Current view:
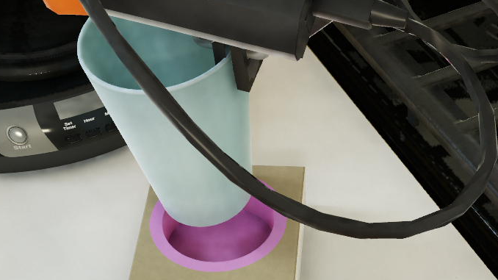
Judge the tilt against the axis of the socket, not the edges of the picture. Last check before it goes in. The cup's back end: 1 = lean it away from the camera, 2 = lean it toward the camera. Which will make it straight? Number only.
1

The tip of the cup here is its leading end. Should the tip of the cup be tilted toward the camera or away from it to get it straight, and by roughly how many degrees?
Toward the camera, 3.1°

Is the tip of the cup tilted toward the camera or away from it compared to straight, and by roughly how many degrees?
Away from the camera, 3.1°

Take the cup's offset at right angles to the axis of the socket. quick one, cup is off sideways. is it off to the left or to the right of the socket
to the left

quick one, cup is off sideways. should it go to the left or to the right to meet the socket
to the right

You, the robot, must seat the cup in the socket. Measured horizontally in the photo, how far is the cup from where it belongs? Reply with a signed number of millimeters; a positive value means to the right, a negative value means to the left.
-4 mm

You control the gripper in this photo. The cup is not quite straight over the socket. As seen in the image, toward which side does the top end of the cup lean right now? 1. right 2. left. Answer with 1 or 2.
2

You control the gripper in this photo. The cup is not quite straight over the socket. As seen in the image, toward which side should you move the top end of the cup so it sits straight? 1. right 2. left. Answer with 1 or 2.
1

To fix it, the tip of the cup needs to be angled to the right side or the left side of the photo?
It needs to be angled to the left side.

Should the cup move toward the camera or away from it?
toward
